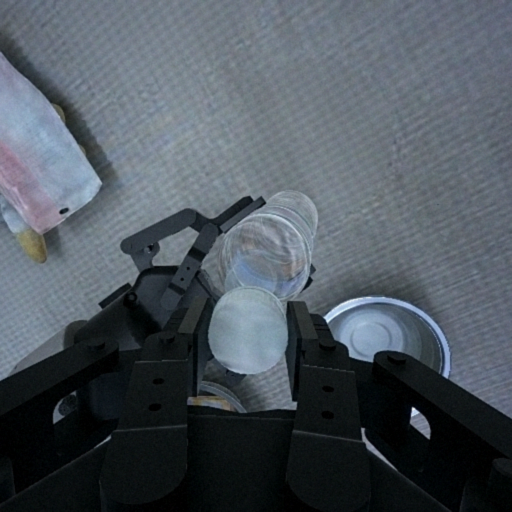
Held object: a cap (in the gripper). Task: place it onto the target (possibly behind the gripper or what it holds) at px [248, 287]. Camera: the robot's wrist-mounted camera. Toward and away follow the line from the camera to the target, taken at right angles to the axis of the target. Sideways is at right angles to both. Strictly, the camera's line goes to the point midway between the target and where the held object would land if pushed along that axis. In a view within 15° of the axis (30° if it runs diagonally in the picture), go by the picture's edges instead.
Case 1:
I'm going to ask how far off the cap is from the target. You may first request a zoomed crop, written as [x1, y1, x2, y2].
[190, 200, 340, 350]
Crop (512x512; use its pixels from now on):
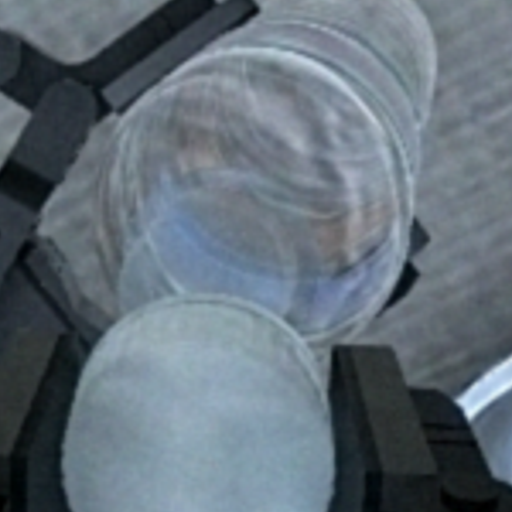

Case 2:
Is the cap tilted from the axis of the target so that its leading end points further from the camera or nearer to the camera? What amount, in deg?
Further, 7 deg

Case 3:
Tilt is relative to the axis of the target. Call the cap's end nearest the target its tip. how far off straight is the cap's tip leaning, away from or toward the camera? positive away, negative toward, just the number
+7°

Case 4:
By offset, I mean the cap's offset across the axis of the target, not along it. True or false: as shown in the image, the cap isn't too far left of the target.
True
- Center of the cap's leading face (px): (201, 415)
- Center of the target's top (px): (199, 298)
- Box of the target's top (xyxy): [117, 217, 284, 377]
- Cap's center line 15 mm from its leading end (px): (196, 468)
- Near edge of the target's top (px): (236, 226)
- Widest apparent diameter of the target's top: 170 px
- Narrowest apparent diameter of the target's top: 156 px
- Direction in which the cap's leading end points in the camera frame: [0.02, -0.21, 0.98]
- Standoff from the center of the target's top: 37.5 mm
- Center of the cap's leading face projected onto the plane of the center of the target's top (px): (251, 308)
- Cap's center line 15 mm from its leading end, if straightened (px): (175, 473)
